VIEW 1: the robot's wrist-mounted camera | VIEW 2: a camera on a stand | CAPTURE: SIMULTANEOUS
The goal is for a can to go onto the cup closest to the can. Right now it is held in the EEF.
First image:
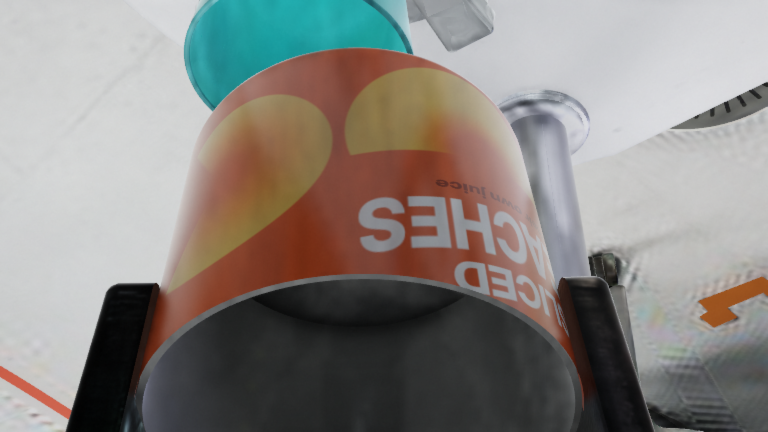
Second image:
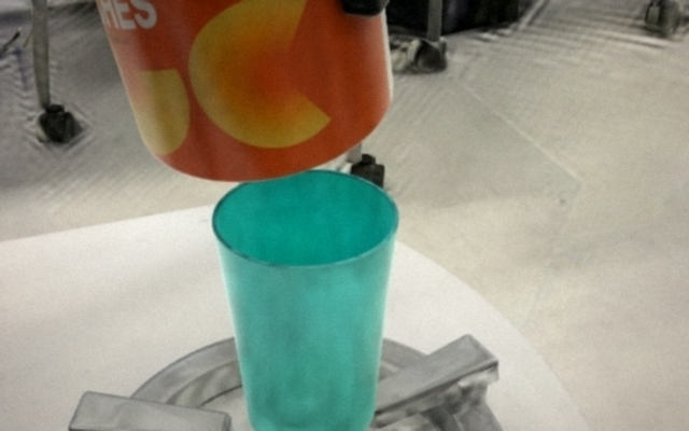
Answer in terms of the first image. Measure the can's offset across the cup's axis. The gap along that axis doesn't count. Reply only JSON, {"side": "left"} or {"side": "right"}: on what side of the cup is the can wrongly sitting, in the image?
{"side": "right"}
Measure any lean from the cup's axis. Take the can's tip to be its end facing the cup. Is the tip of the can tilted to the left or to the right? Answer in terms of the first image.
The tip is tilted to the left.
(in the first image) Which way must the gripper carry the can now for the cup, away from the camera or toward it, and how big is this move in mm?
Toward the camera, 4.7 mm.
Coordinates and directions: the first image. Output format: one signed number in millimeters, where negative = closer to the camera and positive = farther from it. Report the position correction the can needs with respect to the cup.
-4.7
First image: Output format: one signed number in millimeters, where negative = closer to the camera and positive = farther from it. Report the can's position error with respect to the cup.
4.7
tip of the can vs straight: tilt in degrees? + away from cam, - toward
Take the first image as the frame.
+12°
